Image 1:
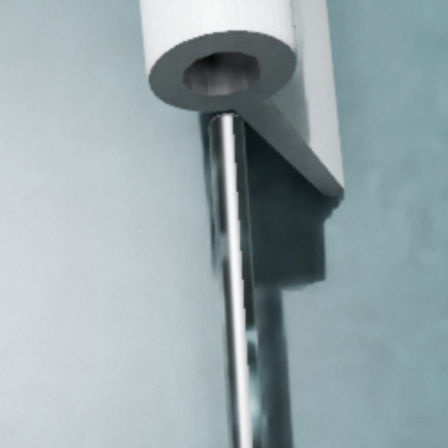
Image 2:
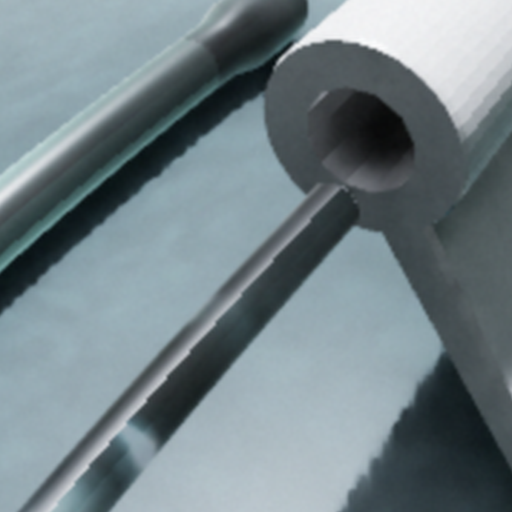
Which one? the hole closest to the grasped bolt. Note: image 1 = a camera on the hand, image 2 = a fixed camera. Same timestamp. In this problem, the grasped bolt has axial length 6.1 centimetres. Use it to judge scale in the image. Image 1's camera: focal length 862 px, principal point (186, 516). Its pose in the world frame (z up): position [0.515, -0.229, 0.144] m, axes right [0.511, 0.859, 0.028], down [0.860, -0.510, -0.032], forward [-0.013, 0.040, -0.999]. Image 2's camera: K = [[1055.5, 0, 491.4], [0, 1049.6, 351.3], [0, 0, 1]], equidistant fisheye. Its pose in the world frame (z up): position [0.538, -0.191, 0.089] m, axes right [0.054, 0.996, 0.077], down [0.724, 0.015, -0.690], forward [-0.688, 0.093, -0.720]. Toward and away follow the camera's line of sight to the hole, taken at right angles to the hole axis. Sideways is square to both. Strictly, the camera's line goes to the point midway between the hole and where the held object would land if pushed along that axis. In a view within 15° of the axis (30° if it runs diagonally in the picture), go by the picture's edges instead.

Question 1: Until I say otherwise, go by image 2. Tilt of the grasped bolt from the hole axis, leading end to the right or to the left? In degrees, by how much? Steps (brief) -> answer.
Leading end at (339, 201)
30 mm back along its center line: (97, 472)
If it were straight, that would be at (108, 477)
The difference has a component of 12.0 px to the left
At about 16.24 px/mm, that's 12.0 / 16.24 = 0.7 mm
Its rear end leans asin(0.7 / 30) = 1° that way, so its leading end points to the right
Answer: right, 1°
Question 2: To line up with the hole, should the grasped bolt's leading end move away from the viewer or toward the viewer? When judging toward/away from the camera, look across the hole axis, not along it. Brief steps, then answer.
Image 2: leading end at (339, 201), hole at (359, 141)
Image 1: leading end at (225, 120), hole at (222, 74)
Let g be the gap along the axis, d the offset away from image 2's camera, and s the offset to the right in image 2
s ≈ 2.0 mm
In image 2 it looks 4.6 mm out along the axis: 0.69 g + 0.72 d - 0.01 s = 4.6
In image 1 it looks -0.1 mm across the axis (right is positive): -0.64 d + 0.77 s = -0.1
Solving: g = 4.0 mm, d = 2.6 mm
Answer: toward
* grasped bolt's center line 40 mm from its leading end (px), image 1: (245, 440)
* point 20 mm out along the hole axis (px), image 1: (237, 238)
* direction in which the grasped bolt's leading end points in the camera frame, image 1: [-0.06, -1.00, 0.03]
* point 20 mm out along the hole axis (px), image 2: (219, 296)
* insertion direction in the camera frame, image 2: [0.38, -0.65, 0.66]
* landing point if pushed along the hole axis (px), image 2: (363, 174)
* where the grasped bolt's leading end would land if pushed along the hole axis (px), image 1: (222, 88)
